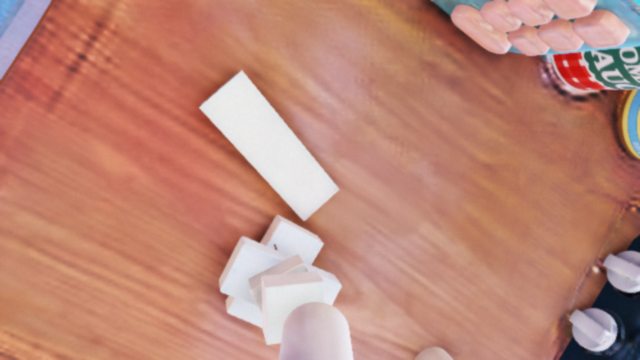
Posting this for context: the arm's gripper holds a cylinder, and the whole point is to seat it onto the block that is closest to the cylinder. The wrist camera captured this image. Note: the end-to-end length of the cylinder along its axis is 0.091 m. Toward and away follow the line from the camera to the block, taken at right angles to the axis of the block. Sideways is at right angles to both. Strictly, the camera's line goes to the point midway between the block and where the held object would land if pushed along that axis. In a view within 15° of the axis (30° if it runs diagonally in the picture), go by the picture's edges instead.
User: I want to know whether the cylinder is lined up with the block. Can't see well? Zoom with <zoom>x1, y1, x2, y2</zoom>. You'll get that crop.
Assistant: <zoom>260, 220, 400, 360</zoom>
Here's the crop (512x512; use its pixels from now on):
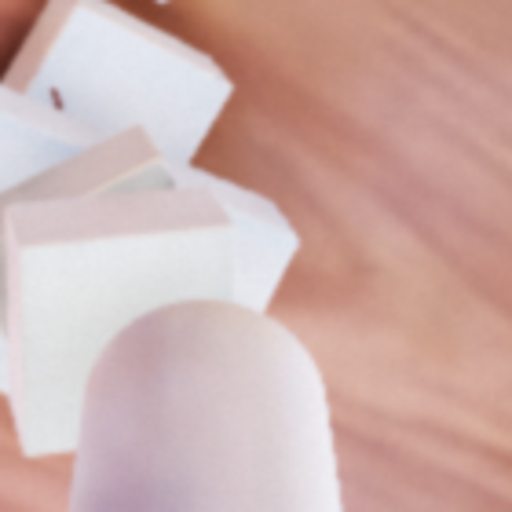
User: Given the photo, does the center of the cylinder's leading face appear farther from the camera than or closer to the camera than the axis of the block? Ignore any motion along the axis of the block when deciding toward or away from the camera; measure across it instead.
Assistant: Farther
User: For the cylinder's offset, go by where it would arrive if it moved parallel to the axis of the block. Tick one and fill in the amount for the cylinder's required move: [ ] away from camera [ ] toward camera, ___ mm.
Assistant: Toward camera, 4.2 mm
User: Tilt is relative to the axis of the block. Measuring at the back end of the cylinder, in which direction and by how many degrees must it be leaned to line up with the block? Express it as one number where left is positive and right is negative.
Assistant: -14.0°
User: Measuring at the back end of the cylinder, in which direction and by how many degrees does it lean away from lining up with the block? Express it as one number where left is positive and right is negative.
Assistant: +14.0°
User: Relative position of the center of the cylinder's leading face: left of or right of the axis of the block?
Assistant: Right
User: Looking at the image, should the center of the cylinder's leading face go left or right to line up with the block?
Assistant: Left
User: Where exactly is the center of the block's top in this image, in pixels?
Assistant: (131,341)
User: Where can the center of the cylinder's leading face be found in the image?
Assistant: (204,408)
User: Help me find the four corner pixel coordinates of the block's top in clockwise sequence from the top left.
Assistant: (18,246), (239,224), (237,430), (22,459)
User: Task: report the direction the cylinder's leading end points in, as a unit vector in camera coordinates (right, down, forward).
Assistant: [0.00, -0.21, 0.98]
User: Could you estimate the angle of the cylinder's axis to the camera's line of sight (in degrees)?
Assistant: 30.3°
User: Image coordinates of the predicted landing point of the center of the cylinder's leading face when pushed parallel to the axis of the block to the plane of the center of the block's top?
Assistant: (176,350)
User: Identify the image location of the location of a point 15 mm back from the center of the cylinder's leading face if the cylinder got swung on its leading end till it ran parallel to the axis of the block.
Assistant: (236,474)
